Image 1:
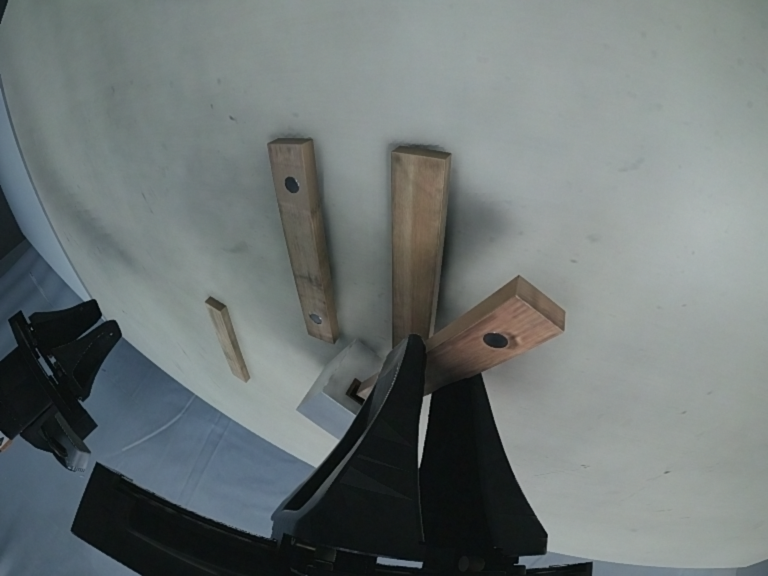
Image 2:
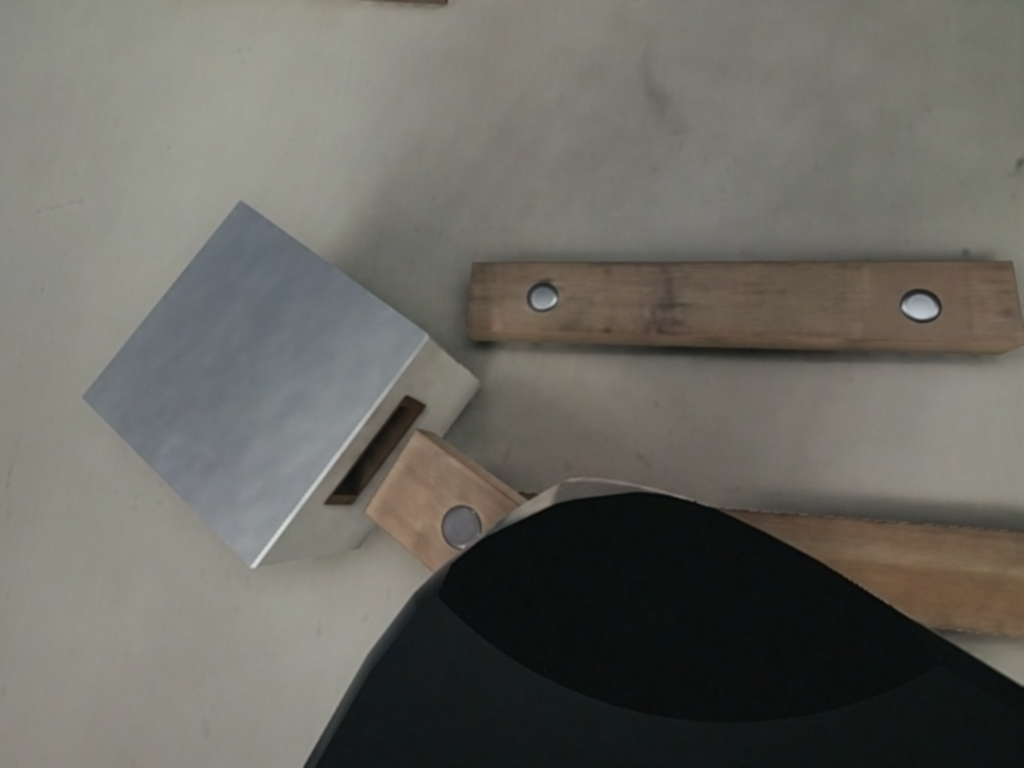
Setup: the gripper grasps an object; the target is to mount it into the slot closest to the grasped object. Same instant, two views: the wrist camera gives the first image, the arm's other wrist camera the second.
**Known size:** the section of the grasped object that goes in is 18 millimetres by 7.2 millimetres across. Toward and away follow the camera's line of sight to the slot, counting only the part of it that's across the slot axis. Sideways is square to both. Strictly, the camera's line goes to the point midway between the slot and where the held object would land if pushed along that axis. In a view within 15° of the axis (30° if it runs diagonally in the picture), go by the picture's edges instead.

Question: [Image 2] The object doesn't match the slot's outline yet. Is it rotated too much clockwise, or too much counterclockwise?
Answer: It's rotated too much counterclockwise.

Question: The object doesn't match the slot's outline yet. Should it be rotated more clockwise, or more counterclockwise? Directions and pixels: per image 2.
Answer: It should be rotated more clockwise.

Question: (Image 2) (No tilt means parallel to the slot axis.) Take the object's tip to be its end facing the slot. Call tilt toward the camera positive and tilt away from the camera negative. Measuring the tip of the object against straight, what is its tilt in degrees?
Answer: -5°

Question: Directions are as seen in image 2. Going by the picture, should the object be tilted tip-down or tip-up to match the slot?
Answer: tip-up

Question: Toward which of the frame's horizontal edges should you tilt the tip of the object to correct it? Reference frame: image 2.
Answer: Toward the top edge
